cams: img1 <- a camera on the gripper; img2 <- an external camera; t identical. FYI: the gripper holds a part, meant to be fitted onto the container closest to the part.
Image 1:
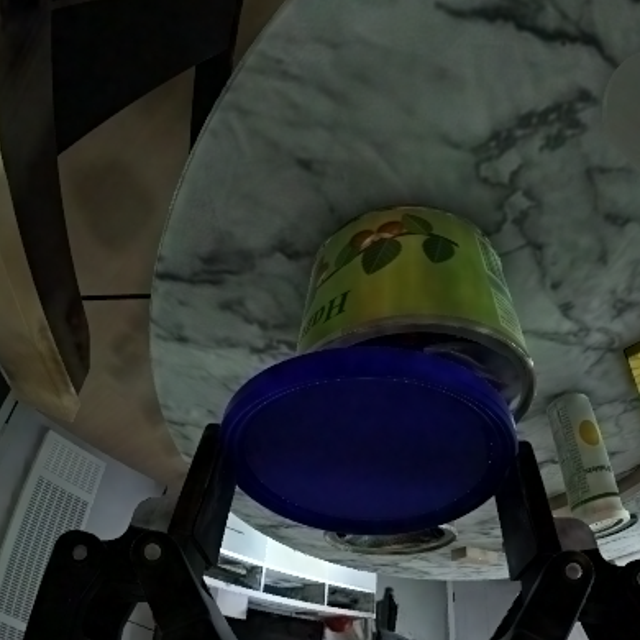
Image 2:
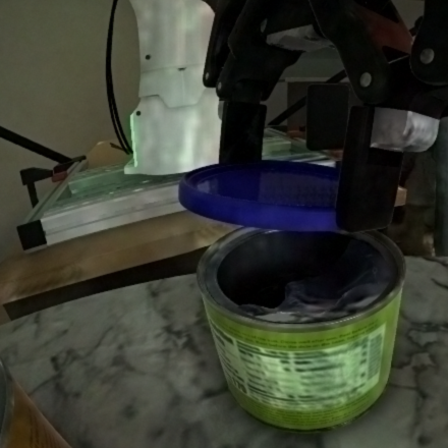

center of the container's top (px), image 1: (413, 408)
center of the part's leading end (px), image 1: (367, 455)
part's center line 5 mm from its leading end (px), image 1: (367, 469)
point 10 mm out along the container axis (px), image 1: (414, 434)
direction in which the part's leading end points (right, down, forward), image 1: [0.01, -0.52, 0.85]
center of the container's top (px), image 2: (300, 256)
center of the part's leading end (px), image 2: (286, 195)
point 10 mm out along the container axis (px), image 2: (299, 233)
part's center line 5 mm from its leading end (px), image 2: (287, 183)
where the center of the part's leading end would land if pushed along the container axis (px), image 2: (288, 239)
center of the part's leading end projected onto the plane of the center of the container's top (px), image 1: (368, 399)

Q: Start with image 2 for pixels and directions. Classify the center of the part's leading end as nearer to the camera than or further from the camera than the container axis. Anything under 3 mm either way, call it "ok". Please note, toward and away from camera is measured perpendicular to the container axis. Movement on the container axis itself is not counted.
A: further

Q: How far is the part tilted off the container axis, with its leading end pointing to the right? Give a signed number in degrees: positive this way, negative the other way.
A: -6

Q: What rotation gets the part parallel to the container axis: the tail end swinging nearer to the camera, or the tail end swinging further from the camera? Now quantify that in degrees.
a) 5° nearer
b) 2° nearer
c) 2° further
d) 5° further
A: a

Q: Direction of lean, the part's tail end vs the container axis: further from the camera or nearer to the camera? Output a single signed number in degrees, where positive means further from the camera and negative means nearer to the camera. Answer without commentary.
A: 5

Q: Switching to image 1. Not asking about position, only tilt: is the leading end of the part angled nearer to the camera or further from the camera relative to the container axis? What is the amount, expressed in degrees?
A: 8° further
